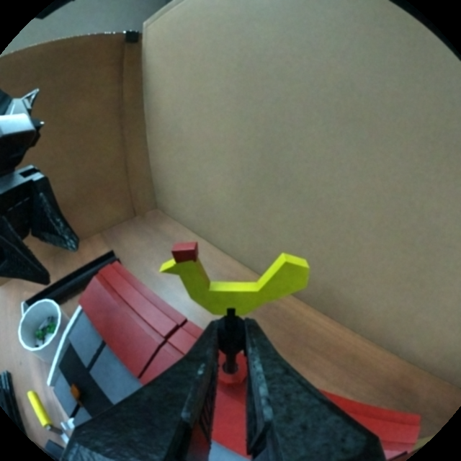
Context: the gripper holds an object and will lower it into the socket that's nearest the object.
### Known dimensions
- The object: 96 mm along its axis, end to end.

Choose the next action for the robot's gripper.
Tilt the object's top 8 deg nearer to the camera, pivoting on its lower end. Shift the object 0.6 mm to the left and 4.4 mm further from the camera. Then push it straight in.
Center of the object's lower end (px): [230, 372]
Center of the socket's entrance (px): [230, 367]
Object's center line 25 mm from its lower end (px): [230, 356]
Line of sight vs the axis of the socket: 16 deg
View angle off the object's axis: 22 deg
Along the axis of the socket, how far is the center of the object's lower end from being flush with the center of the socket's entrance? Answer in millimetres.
Hard to tell at this size: about 0 to 15 mm. A closer look would help.
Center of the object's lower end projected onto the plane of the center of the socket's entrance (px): [230, 373]
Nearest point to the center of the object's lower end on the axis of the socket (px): [230, 366]
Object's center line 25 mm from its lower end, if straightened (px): [231, 361]
